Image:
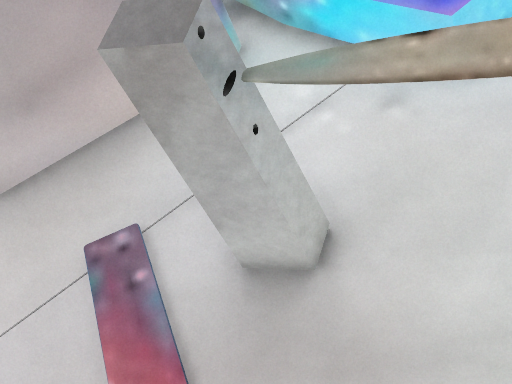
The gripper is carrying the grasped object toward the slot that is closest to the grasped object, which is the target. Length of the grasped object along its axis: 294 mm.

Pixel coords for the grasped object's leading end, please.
(242, 75)

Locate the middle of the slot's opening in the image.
(229, 83)

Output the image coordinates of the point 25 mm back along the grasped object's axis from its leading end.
(311, 68)

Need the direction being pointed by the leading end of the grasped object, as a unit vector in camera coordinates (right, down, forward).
[-0.92, 0.05, 0.38]

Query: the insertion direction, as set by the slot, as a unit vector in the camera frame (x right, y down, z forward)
[-0.88, 0.00, 0.47]

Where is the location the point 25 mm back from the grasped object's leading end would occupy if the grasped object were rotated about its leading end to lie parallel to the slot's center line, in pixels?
(308, 71)

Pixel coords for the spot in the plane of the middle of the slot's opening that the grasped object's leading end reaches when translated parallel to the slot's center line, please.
(229, 76)

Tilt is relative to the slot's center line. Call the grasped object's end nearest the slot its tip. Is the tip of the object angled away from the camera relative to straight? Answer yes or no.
no
